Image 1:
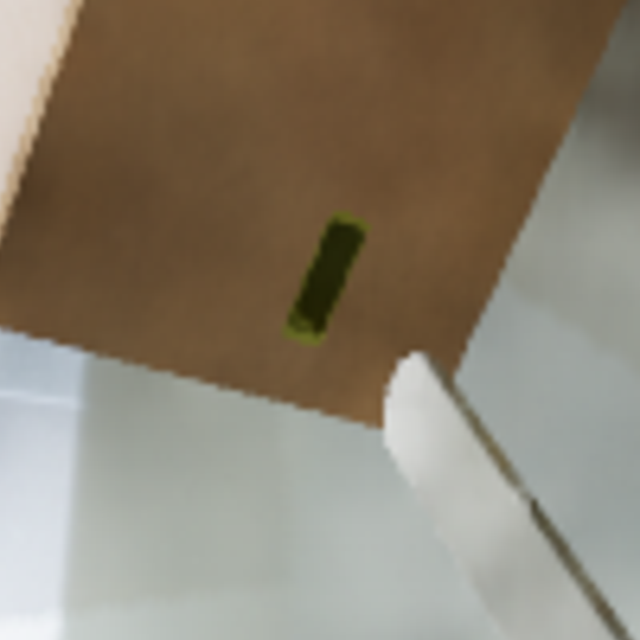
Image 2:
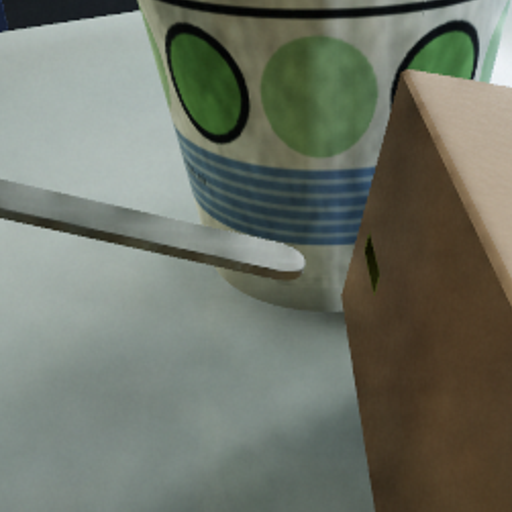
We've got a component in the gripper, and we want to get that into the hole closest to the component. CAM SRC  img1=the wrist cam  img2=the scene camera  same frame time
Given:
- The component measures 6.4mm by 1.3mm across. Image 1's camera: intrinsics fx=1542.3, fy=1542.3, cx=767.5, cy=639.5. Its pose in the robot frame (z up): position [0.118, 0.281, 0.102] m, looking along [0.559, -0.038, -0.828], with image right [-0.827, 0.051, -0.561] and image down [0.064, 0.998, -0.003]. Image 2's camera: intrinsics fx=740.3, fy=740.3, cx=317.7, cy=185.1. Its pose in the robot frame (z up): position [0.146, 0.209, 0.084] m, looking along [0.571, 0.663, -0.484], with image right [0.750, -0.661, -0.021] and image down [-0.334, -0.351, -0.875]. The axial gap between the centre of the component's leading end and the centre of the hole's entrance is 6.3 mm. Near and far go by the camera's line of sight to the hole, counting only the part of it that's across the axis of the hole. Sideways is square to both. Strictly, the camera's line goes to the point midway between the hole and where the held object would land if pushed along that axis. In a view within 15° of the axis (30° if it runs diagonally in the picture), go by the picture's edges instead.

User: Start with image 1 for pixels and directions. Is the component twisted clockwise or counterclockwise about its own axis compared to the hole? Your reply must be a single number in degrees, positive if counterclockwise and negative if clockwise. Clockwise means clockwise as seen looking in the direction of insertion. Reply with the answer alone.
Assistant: 5

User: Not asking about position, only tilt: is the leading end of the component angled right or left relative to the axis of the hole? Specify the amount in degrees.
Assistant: 5 deg right

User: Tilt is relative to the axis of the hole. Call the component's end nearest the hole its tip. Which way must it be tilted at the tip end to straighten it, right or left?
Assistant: left

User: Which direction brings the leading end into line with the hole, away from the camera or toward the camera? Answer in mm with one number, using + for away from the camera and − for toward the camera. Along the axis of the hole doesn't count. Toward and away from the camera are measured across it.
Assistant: -5

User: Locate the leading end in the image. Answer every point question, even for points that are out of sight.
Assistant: (399, 383)

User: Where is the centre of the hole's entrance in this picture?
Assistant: (325, 279)

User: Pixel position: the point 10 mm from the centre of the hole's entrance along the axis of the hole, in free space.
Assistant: (389, 347)

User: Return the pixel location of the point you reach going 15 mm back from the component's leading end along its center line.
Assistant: (483, 512)

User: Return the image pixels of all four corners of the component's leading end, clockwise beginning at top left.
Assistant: (405, 341), (424, 346), (394, 423), (374, 419)

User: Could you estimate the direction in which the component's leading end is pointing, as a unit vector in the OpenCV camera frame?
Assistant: [-0.47, -0.59, 0.66]

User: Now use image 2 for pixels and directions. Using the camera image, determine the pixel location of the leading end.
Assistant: (304, 266)

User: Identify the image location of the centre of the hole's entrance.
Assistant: (371, 262)

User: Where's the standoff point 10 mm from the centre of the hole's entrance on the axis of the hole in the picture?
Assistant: (278, 250)

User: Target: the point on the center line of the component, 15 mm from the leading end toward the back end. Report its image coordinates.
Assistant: (169, 236)

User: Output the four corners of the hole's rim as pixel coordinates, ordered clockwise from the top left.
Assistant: (369, 233), (379, 274), (373, 292), (364, 251)

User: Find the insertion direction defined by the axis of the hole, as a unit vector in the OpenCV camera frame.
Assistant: [0.98, 0.14, 0.16]

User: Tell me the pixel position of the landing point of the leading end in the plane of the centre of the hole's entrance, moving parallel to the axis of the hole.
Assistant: (360, 273)

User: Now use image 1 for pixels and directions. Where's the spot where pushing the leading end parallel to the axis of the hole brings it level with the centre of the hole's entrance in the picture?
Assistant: (360, 340)

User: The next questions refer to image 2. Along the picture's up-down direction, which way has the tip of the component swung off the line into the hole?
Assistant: Downward

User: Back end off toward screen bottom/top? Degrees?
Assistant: Toward screen top, 6°
